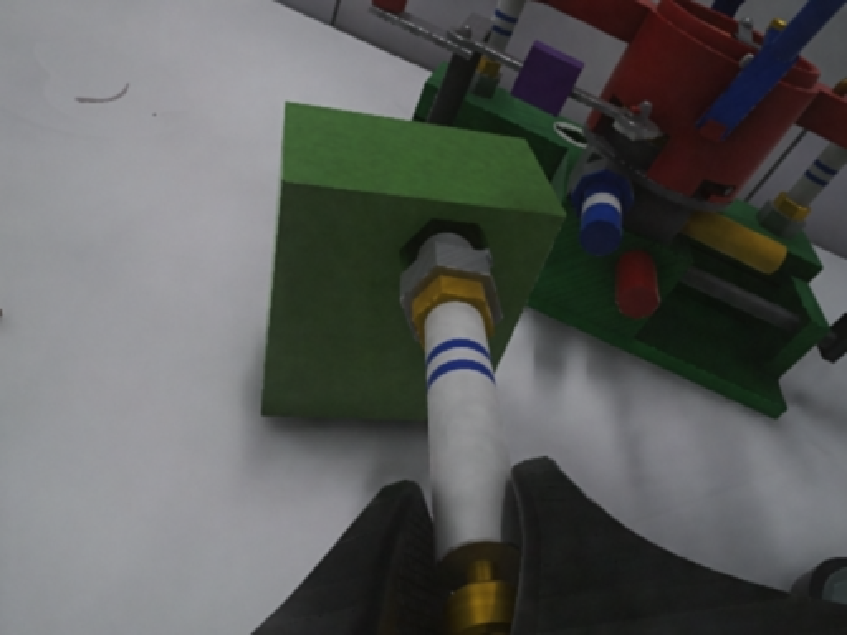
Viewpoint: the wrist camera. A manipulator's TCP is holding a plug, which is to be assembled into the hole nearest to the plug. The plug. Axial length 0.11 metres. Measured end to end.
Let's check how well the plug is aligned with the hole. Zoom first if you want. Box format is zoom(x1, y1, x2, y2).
zoom(200, 80, 720, 600)
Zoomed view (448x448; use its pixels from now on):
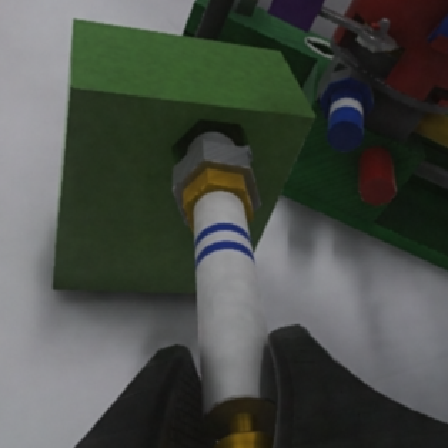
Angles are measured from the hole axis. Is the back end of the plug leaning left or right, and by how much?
Left, 4°
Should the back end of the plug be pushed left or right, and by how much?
Right, 4°
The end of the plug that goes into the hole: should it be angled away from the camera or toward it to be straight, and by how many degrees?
Toward the camera, 12°
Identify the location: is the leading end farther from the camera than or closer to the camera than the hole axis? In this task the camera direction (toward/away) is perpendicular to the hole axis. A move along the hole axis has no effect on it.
closer
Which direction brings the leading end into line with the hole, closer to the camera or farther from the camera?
farther
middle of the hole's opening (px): (210, 151)
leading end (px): (211, 151)
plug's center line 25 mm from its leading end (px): (216, 192)
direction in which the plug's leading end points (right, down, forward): [-0.02, -0.54, 0.84]
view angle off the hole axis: 39°
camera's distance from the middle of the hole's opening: 18.1 cm
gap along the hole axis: 8 mm
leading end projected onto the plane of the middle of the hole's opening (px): (207, 136)
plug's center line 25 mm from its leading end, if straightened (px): (226, 205)
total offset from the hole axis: 7 mm
